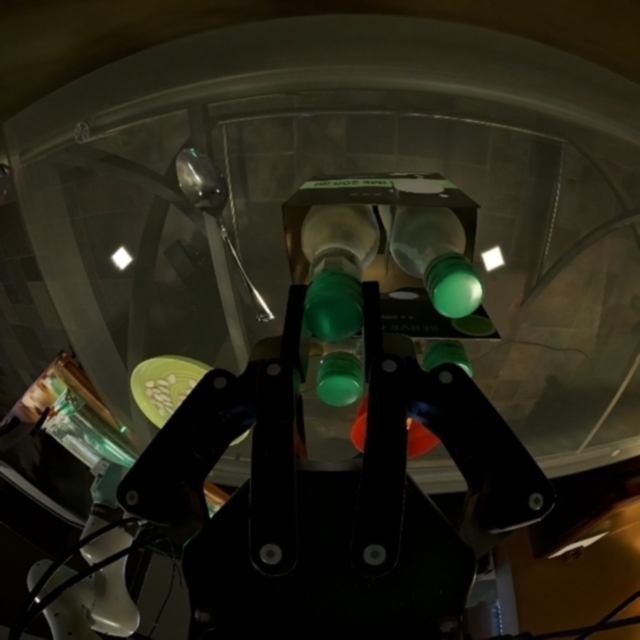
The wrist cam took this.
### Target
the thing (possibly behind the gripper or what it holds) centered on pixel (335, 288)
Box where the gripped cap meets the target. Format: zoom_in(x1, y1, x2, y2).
zoom_in(290, 240, 390, 340)
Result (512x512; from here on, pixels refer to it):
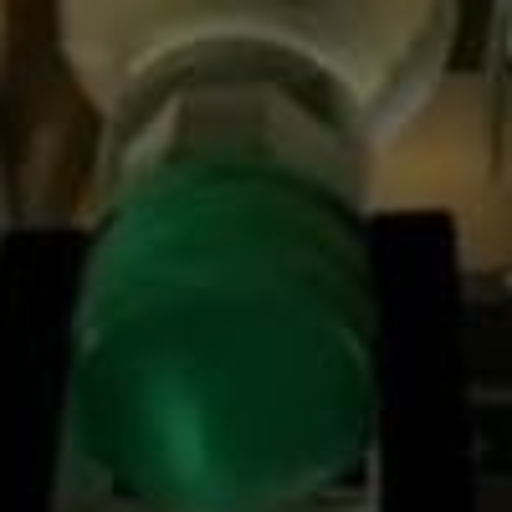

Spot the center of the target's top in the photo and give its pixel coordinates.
(231, 250)

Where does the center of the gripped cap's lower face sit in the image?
(235, 277)

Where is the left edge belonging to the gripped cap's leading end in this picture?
(84, 266)

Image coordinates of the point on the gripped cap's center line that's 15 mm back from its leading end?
(228, 385)

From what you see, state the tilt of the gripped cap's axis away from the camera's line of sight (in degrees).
33°

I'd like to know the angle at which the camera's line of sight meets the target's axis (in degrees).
28°

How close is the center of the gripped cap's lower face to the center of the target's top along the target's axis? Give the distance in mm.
1.7 mm

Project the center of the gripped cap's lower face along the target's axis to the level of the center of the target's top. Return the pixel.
(236, 268)

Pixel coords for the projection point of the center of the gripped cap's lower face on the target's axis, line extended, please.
(230, 260)

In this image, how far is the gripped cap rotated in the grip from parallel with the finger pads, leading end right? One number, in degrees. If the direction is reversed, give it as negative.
+1

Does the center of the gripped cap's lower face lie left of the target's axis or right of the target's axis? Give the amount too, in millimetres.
right, 0.5 mm

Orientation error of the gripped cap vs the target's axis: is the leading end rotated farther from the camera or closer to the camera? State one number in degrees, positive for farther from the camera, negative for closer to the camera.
-4

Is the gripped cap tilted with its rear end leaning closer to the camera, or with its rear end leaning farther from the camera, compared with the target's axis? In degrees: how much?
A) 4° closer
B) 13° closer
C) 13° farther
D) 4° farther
D

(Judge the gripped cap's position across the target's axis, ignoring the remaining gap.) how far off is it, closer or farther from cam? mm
farther, 1.6 mm

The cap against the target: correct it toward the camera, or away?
toward the camera
